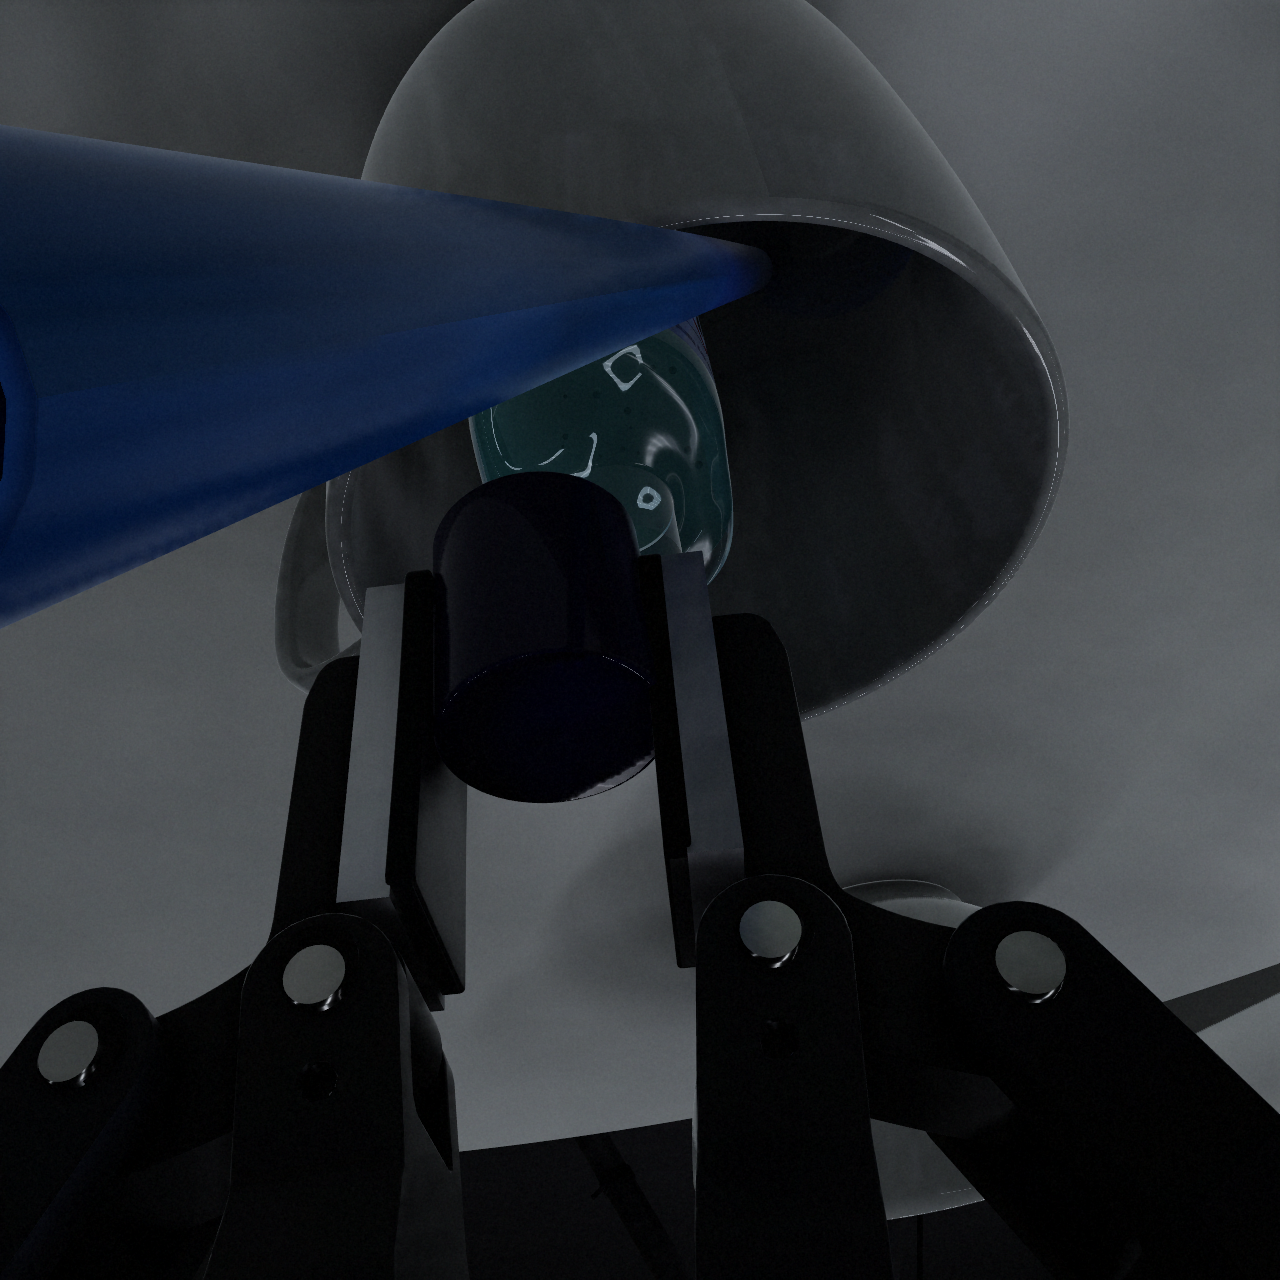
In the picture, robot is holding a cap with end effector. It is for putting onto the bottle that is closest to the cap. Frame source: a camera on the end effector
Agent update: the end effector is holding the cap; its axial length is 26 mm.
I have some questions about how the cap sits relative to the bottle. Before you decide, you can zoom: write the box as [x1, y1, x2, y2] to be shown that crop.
[220, 90, 900, 770]
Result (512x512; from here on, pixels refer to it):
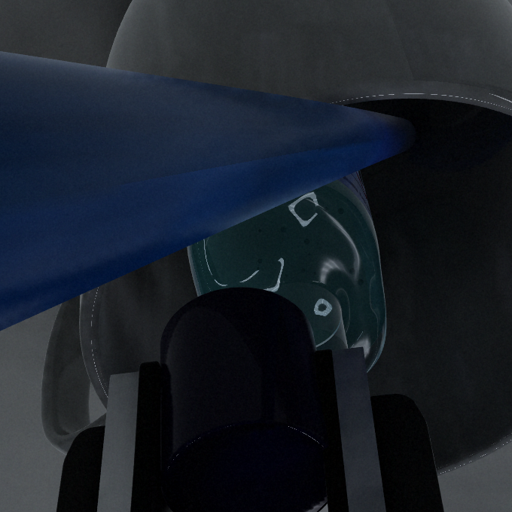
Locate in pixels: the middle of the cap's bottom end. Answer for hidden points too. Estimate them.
(237, 346)
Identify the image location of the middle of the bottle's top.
(294, 317)
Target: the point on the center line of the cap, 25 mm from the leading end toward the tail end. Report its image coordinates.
(251, 477)
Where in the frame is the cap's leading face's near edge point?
(227, 286)
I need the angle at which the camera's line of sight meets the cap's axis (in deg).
42°
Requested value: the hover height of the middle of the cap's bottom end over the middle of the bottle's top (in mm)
12 mm
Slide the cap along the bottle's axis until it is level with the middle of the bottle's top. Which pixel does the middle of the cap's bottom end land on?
(232, 289)
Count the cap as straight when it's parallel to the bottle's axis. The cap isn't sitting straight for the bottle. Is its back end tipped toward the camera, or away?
Toward
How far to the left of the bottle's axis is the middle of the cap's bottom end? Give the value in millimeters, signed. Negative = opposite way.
9
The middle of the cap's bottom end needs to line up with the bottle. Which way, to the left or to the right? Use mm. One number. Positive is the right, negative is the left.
9
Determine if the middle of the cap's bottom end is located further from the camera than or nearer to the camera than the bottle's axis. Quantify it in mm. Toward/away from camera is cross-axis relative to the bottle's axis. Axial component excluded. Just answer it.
nearer, 8 mm
